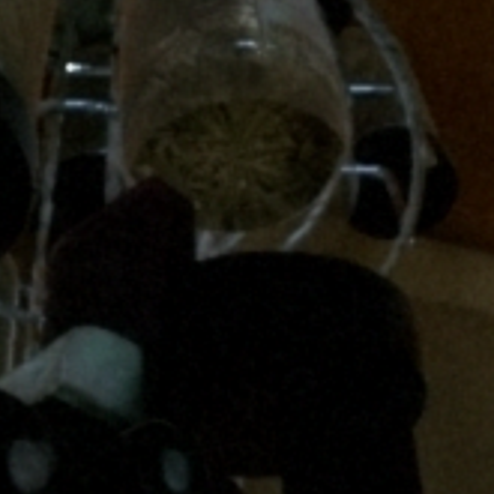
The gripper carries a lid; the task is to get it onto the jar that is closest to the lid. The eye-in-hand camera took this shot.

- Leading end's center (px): (263, 341)
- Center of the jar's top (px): (236, 155)
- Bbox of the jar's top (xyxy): [131, 66, 339, 233]
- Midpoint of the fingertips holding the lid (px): (235, 299)
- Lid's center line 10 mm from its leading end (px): (266, 403)
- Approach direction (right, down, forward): [-0.14, -0.74, 0.66]
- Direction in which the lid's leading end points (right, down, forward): [-0.07, -0.87, 0.49]
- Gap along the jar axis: 44.8 mm
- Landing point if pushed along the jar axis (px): (237, 154)
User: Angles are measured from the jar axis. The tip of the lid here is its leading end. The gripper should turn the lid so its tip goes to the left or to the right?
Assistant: So the tip goes to the left.
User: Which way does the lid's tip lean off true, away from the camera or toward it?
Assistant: Toward
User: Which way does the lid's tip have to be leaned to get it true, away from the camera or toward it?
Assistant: Away
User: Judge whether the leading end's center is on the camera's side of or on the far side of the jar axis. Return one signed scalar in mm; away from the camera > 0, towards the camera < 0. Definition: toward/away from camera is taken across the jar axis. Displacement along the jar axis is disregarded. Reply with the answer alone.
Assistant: -0.1
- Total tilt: 12 degrees
